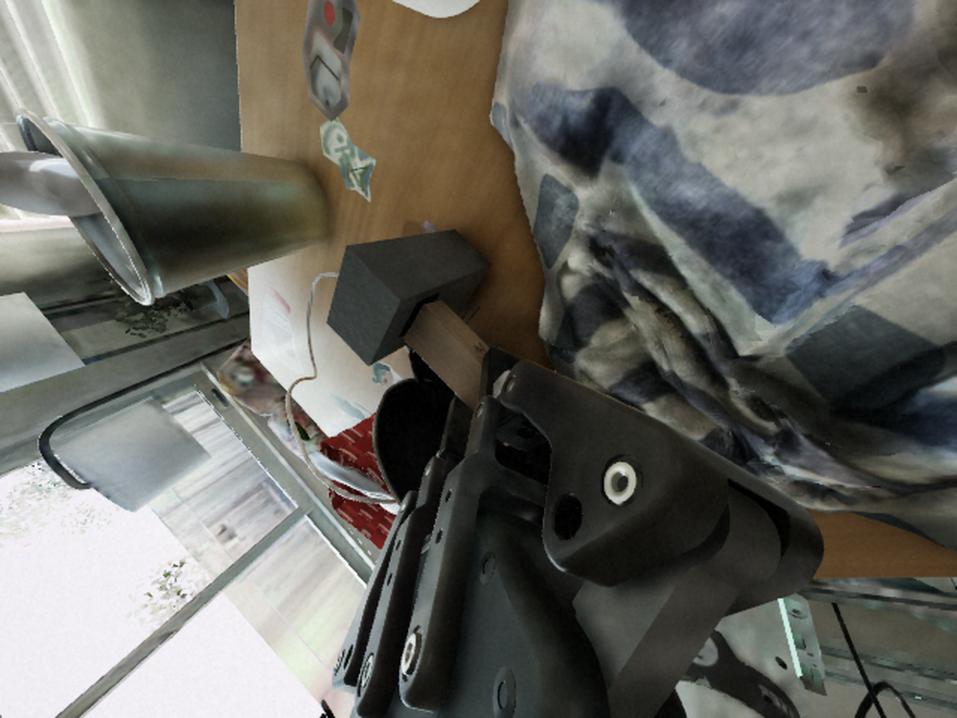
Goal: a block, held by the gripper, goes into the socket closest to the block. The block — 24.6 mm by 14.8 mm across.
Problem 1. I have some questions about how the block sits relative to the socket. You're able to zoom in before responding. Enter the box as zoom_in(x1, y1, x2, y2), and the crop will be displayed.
zoom_in(370, 260, 530, 420)
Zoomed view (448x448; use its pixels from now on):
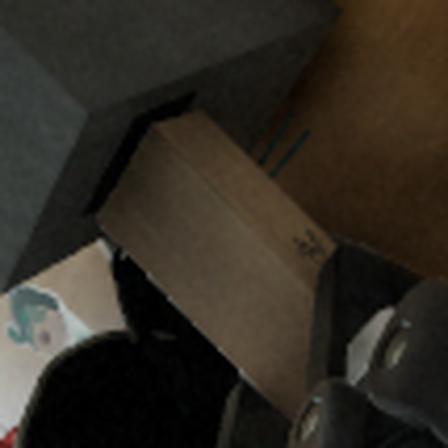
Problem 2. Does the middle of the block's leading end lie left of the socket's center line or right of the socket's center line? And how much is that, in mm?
Left, 0.1 mm
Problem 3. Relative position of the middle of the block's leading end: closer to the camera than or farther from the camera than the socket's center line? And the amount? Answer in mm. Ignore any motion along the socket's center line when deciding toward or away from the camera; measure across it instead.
Hard to tell from this view: probably between 8.0 mm closer and 2.0 mm farther. I'd look again from closer, or from another side.
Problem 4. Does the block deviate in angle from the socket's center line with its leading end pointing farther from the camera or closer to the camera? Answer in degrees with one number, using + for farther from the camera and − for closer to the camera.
3
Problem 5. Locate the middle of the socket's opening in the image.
(138, 155)
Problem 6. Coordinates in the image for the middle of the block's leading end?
(147, 164)
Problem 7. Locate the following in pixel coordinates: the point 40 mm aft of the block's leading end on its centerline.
(300, 321)
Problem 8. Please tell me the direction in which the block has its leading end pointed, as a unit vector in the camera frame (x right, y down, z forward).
[-0.70, -0.71, 0.11]
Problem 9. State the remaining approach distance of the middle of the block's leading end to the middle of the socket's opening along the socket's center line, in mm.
2.5 mm
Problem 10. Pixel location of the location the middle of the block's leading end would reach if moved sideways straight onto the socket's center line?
(147, 164)
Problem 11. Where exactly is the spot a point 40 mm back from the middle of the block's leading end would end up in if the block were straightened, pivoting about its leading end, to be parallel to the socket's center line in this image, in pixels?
(301, 320)
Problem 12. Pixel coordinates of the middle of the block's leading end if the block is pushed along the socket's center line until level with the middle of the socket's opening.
(137, 155)
